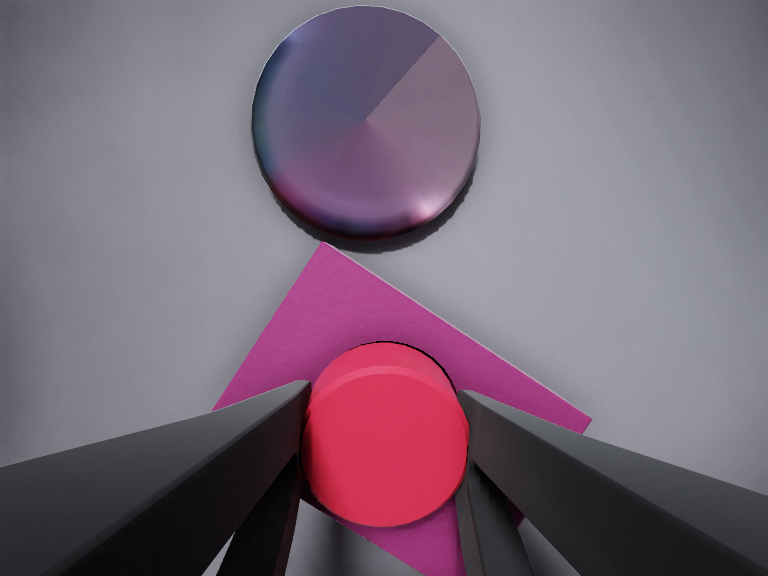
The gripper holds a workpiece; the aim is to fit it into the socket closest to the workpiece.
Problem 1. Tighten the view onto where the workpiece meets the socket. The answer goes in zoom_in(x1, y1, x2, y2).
zoom_in(210, 220, 520, 530)
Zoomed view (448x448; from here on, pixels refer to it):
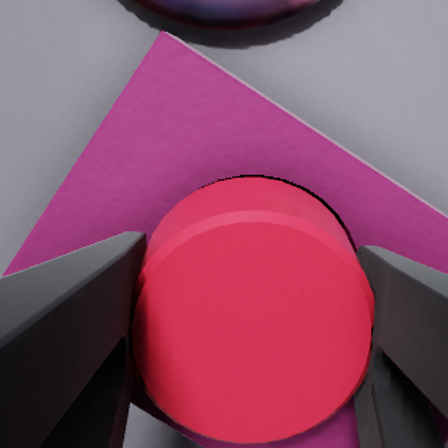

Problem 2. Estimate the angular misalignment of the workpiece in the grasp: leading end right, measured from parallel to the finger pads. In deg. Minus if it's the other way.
0

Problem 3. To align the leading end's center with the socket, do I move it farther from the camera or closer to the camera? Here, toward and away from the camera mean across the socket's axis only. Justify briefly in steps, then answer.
Leading end at (249, 280), socket at (252, 284)
Gap along the axis ≈ 3.3 mm
Pushed straight in, it lands at (248, 272)
Its miss has a component of 11.7 px closer to the camera
Scale that way ≈ 6.76 px/mm
Offset = 11.7 / 6.76 = 1.7 mm
Answer: Farther

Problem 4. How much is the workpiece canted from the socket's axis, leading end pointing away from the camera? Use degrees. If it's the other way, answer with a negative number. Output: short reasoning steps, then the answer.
If it were straight, the workpiece would be seen about 20° from end-on
It's seen about 26° from end-on
Its tail end leans 26 - 20 = 6° farther from the camera, so its leading end points closer to the camera
Answer: -6
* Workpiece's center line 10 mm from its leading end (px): (251, 318)
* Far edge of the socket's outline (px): (259, 390)
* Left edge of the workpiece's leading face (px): (141, 288)
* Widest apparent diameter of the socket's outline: 221 px
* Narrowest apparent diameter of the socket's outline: 214 px
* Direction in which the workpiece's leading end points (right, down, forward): [-0.03, -0.16, 0.99]
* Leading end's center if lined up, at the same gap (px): (252, 292)
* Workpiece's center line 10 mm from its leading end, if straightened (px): (251, 310)
